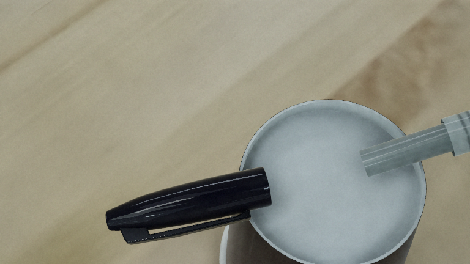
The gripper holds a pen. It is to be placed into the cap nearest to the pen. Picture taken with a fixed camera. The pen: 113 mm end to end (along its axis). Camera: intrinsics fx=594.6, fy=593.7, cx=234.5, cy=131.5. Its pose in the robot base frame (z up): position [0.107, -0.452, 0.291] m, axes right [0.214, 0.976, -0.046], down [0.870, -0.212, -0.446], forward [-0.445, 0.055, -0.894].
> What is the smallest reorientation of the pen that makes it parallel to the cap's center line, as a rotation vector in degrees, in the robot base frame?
[-18, 0, 1]
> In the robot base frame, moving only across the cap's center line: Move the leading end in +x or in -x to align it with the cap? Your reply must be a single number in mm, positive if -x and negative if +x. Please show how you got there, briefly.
Move down in the image ≈ 0.3 mm, along [0.94, 0.00, -0.35]
Move away from the camera ≈ 1.5 mm, along [-0.35, -0.01, -0.93]
x: 0.3 × 0.94 + 1.5 × -0.35 = -0.2 mm
Answer: +0.2
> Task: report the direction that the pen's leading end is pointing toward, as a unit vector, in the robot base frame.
[-0.02, -0.95, -0.30]
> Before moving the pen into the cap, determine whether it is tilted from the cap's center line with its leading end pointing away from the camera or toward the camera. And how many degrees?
away, 17°
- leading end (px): (363,163)
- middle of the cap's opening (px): (267,186)
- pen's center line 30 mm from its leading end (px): (458,133)
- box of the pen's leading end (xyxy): [359, 150, 368, 177]
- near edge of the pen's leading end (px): (363,164)
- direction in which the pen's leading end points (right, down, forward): [-0.92, 0.32, 0.23]
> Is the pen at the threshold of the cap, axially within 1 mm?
no
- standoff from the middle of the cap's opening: 31.4 mm
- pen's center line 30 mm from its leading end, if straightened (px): (453,144)
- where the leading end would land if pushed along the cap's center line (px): (267,185)
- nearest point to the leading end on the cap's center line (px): (362,165)
